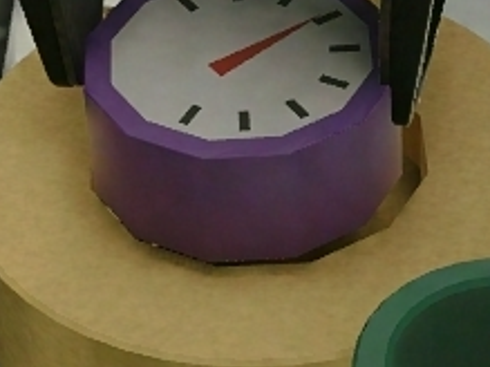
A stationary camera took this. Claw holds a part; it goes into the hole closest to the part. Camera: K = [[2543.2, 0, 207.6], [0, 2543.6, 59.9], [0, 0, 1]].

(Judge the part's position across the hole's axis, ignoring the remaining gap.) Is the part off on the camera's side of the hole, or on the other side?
the camera's side
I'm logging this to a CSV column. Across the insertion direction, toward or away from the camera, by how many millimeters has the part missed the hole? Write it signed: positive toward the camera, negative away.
4.8
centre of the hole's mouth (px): [257, 151]
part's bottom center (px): [246, 157]
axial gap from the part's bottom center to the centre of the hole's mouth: 2.9 mm
